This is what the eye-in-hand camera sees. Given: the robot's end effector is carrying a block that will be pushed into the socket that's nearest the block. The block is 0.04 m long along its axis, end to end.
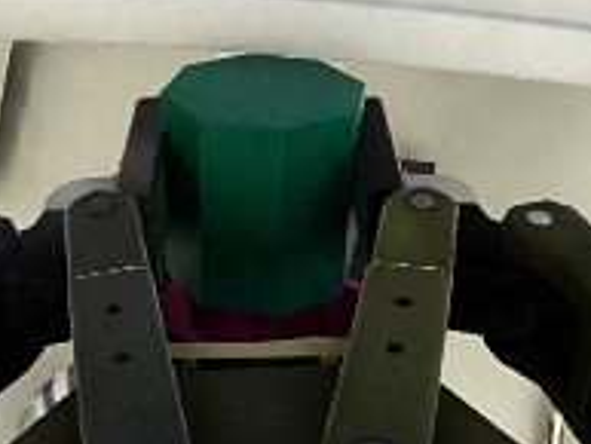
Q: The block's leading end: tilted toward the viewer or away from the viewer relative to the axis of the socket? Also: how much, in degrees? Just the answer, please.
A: away, 12°
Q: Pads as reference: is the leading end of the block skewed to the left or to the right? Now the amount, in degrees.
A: left, 2°
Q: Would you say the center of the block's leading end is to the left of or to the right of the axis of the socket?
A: left
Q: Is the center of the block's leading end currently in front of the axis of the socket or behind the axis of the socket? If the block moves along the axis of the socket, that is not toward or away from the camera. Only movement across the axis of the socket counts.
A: behind
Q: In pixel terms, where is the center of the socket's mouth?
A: [269, 303]
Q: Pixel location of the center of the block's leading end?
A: [261, 262]
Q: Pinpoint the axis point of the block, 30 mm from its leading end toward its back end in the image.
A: [263, 133]
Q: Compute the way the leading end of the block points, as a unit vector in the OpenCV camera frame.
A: [-0.02, 0.86, 0.51]
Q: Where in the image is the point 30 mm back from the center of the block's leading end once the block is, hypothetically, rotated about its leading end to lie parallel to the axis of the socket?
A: [263, 123]
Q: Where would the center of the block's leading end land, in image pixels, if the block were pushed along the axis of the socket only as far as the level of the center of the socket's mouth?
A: [260, 296]
